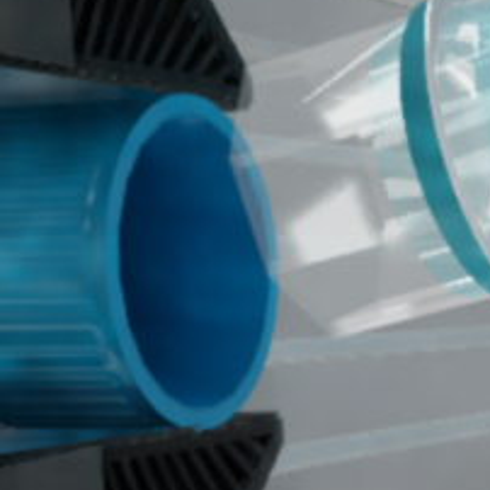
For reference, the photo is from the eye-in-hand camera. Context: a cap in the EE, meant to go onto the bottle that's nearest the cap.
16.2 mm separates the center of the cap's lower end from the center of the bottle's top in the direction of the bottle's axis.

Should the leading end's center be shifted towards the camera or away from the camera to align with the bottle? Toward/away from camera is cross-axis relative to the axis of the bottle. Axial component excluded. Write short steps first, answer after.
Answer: Leading end at (200, 263), bottle at (316, 197)
Gap along the axis ≈ 16.2 mm
Pushed straight on, it lands at (349, 220)
Its miss has a component of 24.6 px away from the camera
Scale that way ≈ 5.38 px/mm
Offset = 24.6 / 5.38 = 4.6 mm
So: towards

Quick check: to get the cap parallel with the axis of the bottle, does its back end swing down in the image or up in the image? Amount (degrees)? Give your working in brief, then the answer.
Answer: Leading end at (200, 263)
20 mm back along its center line: (9, 270)
If it were straight, that would be at (27, 312)
The difference has a component of 45.5 px up in the image
At about 10.51 px/mm, that's 45.5 / 10.51 = 4.3 mm
Its back end leans asin(4.3 / 20) = 12° that way, so its leading end points down in the image
So: down, 12 degrees

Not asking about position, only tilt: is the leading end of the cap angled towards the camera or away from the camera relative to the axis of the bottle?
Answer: away

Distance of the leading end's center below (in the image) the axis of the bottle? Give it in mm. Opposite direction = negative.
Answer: 2.8
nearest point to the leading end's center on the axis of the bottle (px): (164, 241)
